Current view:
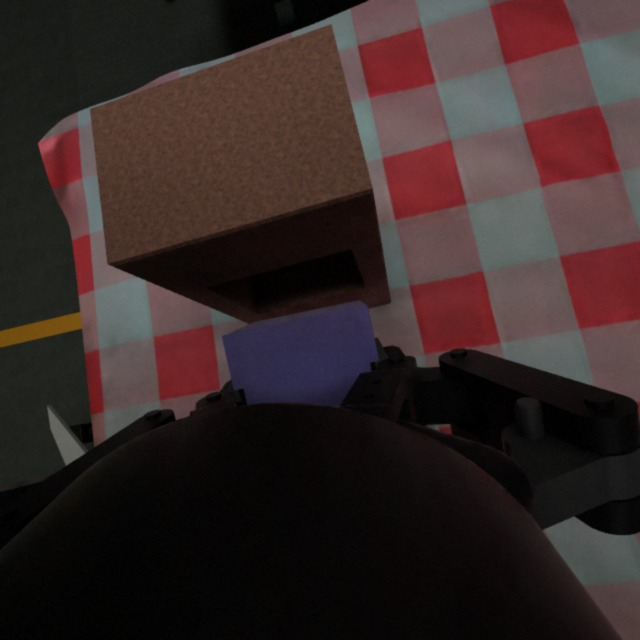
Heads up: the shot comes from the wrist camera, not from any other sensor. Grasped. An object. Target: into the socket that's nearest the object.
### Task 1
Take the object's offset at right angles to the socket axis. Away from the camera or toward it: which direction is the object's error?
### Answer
Toward the camera.

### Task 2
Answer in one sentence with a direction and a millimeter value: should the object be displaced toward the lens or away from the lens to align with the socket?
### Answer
It should be displaced 4 mm away from the lens.

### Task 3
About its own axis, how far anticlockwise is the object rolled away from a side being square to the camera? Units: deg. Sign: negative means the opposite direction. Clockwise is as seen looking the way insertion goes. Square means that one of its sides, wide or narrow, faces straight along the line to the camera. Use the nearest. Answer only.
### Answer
+6.0

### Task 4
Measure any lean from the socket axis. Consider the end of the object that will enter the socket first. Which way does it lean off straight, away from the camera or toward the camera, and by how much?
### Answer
Toward the camera, 14.8°

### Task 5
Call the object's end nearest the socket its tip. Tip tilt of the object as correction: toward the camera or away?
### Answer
As correction, the tip should be tilted 14.8° away from the camera.

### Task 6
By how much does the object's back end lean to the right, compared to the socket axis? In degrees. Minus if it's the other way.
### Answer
+0.8

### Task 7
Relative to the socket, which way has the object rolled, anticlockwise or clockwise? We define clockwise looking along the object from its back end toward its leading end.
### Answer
clockwise

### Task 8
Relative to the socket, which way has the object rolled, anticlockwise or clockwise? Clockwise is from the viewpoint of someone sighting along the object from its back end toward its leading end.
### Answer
clockwise
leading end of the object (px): (300, 314)
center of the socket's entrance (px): (296, 287)
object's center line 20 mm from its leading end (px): (311, 363)
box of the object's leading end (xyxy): [220, 299, 367, 334]
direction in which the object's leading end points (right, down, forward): [-0.21, -0.98, -0.06]
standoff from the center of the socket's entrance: 12 mm
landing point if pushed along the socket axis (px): (294, 284)
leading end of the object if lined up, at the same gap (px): (302, 316)
